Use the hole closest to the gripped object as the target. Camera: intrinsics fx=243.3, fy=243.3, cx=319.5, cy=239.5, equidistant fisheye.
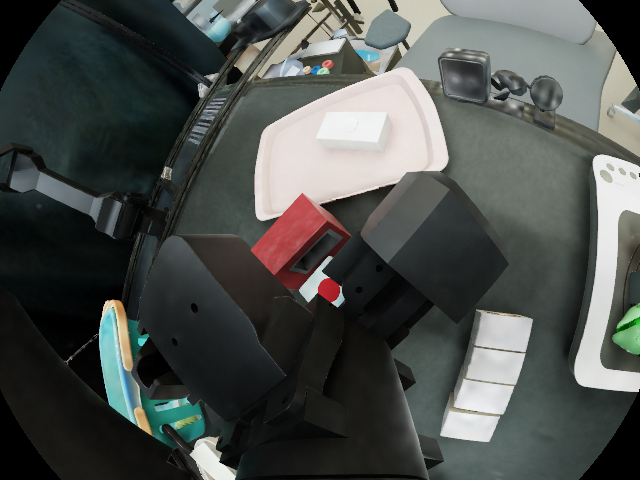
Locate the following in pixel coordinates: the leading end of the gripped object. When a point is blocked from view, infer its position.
(319, 274)

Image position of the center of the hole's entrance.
(316, 253)

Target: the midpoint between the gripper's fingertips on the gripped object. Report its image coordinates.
(331, 287)

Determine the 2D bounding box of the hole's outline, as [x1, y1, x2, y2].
[293, 232, 339, 271]

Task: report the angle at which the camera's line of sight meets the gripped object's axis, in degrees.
67 degrees

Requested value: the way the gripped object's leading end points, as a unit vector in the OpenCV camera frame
[-0.62, -0.62, 0.48]

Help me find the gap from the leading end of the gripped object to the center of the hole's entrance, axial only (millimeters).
17 mm

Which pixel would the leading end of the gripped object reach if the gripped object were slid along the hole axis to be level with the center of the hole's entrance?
(308, 259)

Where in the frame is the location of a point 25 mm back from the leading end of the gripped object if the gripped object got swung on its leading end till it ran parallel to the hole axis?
(337, 298)

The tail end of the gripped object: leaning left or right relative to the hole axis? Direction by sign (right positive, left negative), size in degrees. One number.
5

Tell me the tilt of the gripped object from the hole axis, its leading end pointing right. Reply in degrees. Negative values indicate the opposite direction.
-5
